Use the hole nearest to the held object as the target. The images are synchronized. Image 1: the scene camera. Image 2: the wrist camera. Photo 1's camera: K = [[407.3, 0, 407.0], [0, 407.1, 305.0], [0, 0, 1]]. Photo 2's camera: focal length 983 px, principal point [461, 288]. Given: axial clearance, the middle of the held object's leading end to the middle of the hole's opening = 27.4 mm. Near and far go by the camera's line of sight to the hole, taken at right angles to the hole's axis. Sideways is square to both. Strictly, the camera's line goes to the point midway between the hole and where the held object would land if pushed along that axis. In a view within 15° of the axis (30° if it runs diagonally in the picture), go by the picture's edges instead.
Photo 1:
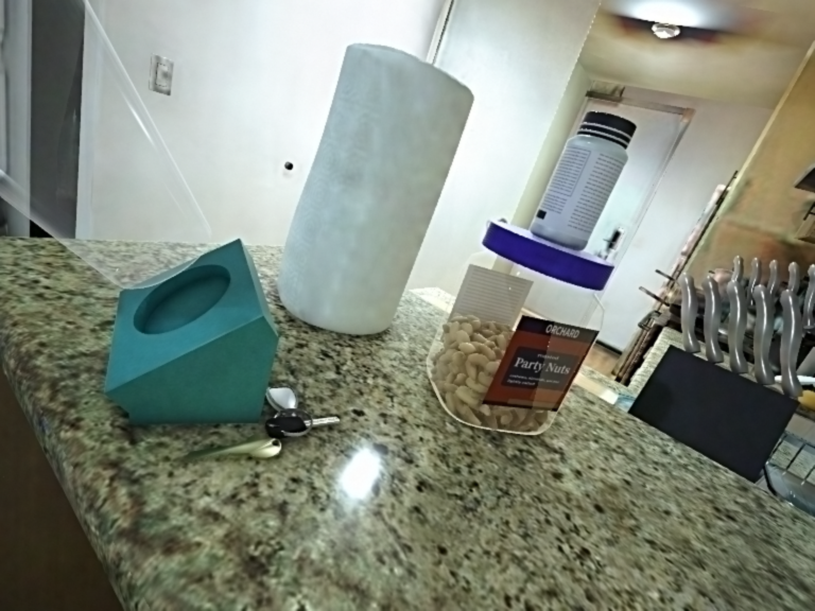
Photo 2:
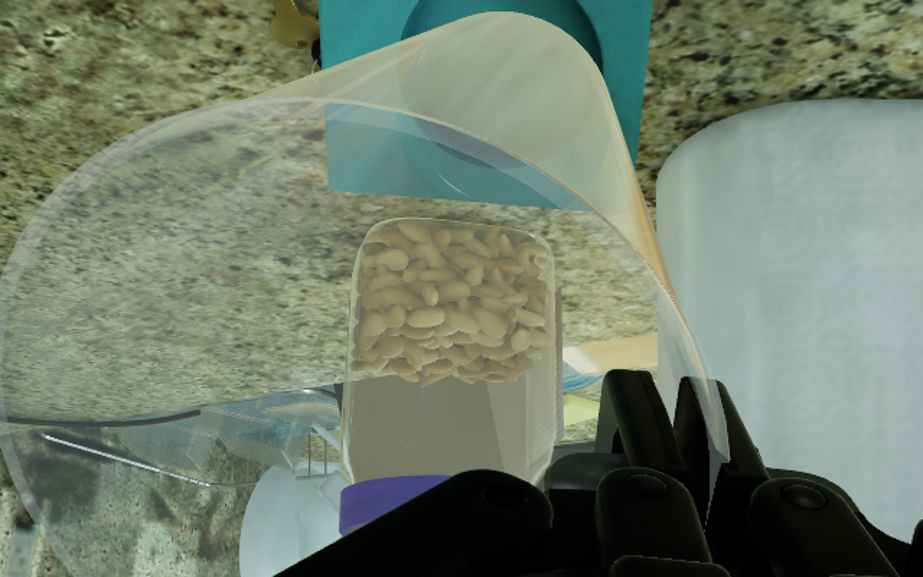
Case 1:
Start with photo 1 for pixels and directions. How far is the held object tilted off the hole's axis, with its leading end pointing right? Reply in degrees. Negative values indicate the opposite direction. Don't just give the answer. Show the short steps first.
Leading end at [167, 258]
50 mm back along its center line: [112, 192]
If it were straight, that would be at [114, 191]
The difference has a component of 2.0 px left
At about 1.87 px/mm, that's 2.0 / 1.87 = 1.1 mm
Its rear end leans asin(1.1 / 50) = 1° that way, so its leading end points right
So: +1

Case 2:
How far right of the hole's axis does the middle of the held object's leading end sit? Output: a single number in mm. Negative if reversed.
+8.0

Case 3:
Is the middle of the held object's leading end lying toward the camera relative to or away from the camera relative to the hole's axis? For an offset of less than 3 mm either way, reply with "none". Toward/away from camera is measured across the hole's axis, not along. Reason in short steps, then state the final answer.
Photo 1: leading end at [167, 258], hole at [182, 296]
Photo 2: leading end at [504, 116], hole at [498, 71]
Let g be the gap along the axis, d the offset away from photo 1's camera, and s the offset to the right in photo 1
s ≈ 8.0 mm
In photo 1 it looks 26.1 mm out along the axis: 0.89 g + 0.46 d - 0.01 s = 26.1
In photo 2 it looks 11.3 mm out along the axis: 0.3 g - 0.64 d + 0.71 s = 11.3
Solving: g = 27.3 mm, d = 4.0 mm
So: Away
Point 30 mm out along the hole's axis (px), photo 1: [155, 263]
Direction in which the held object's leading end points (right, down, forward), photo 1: [0.25, 0.70, 0.67]
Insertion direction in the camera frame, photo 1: [0.23, 0.70, 0.67]
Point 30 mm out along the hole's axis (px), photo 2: [484, 97]
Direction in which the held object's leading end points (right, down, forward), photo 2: [0.17, -0.44, 0.88]
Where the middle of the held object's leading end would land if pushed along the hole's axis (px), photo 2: [515, 91]
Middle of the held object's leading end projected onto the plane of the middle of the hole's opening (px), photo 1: [191, 288]

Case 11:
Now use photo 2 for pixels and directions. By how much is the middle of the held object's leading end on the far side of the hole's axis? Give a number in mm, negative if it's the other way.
+3.5

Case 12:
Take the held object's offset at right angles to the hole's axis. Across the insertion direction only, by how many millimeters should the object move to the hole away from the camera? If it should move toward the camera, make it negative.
-3.5 mm
